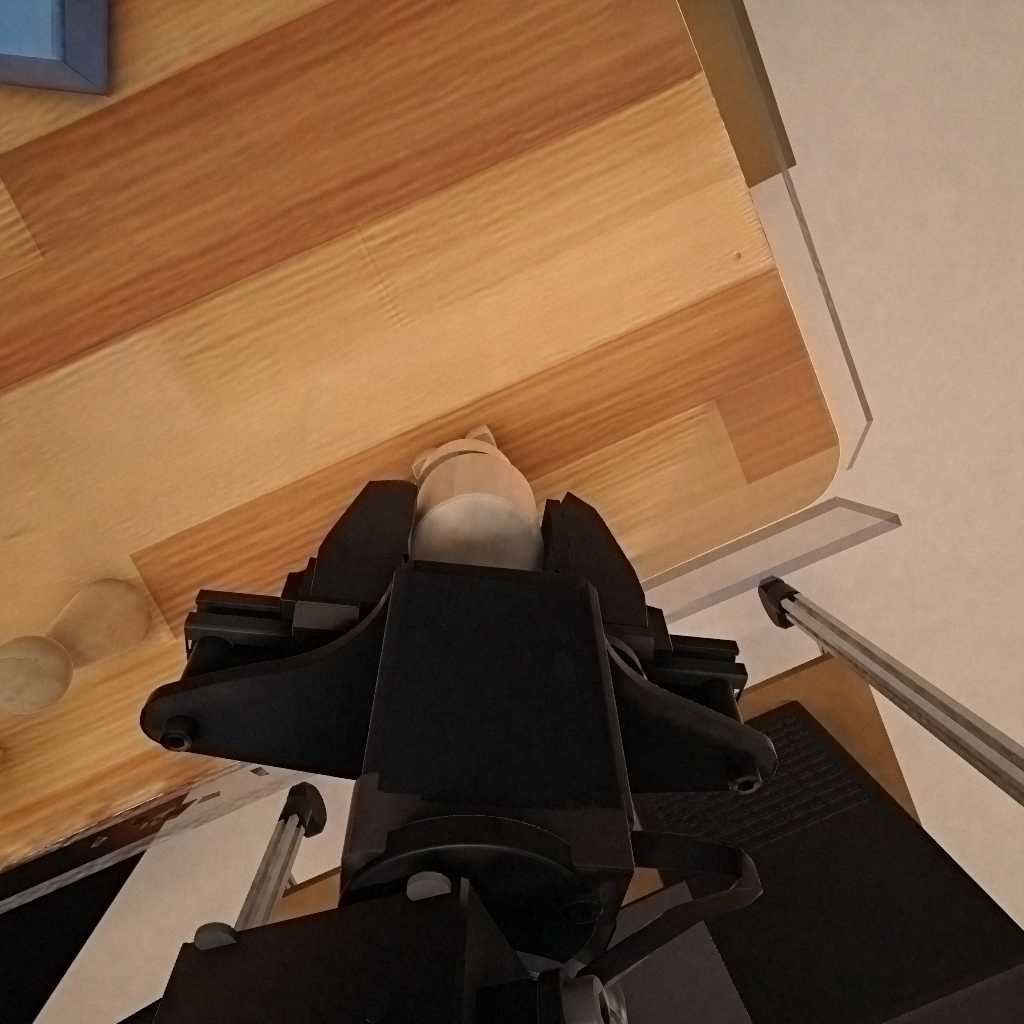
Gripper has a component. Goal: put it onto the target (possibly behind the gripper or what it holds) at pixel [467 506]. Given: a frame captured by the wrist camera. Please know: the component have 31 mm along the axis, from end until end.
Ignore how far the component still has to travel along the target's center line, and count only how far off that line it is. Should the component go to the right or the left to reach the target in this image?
The left
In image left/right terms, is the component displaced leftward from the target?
No
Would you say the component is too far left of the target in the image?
No
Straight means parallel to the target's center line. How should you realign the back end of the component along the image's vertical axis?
Tilt it up
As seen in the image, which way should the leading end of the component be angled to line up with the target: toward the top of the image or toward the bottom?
bottom
